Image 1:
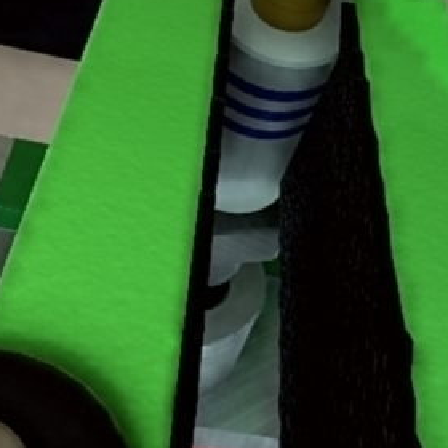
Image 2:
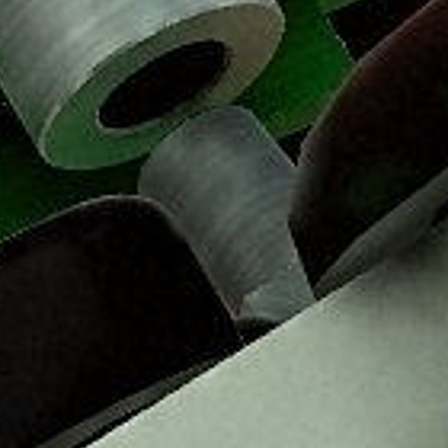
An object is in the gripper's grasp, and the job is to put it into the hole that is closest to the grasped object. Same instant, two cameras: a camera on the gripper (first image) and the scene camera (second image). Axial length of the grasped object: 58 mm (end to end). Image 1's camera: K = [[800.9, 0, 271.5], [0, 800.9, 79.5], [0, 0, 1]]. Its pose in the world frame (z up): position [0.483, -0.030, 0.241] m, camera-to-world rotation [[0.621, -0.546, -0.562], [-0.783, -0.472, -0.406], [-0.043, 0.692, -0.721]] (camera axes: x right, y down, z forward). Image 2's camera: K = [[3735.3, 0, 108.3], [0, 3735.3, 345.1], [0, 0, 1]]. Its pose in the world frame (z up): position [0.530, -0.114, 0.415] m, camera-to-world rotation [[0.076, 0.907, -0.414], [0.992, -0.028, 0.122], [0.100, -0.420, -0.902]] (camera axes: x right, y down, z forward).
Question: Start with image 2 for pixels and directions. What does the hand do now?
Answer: Swing the object's tail end 7° left and 11° away from the camera, pivoting on its leading end. Move the object 1 mm right. Then slide it straight in.
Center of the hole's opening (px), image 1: (192, 274)
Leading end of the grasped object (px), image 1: (204, 249)
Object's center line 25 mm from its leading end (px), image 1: (235, 159)
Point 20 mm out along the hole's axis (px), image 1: (224, 180)
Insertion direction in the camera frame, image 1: [-0.25, 0.71, 0.66]
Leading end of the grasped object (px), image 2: (194, 154)
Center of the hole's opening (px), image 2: (163, 87)
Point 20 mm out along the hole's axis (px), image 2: (300, 317)
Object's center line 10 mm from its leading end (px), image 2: (271, 250)
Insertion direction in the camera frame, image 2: [-0.47, -0.83, 0.31]
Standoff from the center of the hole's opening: 6 mm
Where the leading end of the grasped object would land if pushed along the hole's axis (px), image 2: (157, 91)
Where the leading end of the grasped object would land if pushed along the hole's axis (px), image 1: (196, 273)
